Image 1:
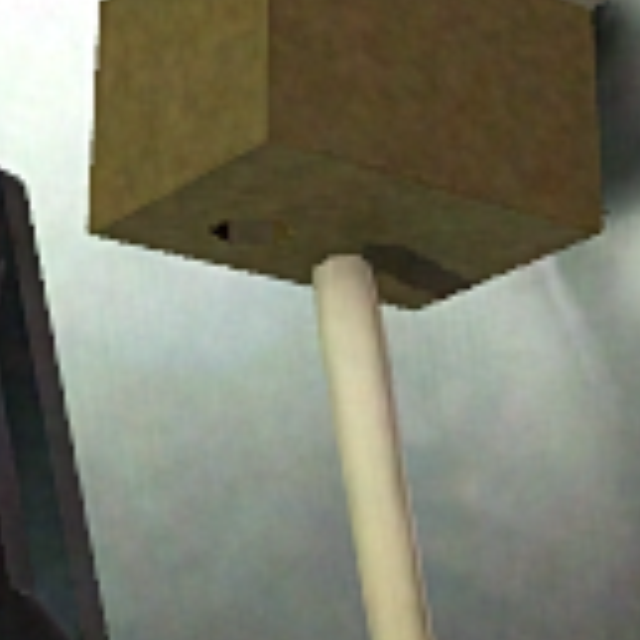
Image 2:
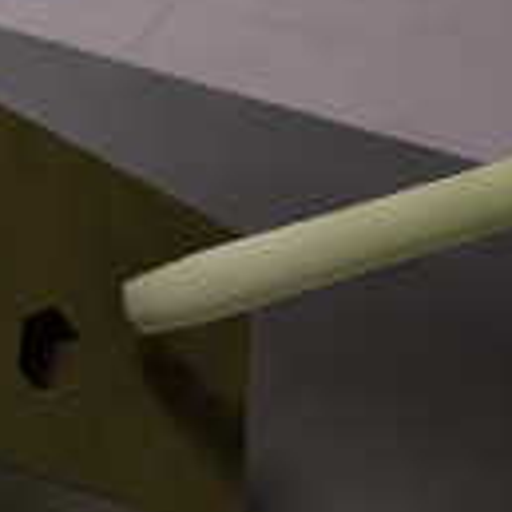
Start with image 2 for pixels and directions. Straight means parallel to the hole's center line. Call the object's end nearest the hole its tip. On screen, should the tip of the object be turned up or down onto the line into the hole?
up

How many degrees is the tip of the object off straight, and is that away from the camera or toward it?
7°, toward the camera

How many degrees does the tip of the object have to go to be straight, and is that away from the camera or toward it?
7°, away from the camera

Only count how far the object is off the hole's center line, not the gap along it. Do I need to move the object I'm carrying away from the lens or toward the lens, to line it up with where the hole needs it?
I need to move it toward the lens.

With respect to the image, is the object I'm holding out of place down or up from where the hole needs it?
up

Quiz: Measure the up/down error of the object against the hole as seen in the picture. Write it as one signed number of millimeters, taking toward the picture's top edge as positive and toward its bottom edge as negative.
+2.9 mm

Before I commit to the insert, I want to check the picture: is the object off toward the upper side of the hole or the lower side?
It's off toward the upper side in the picture.
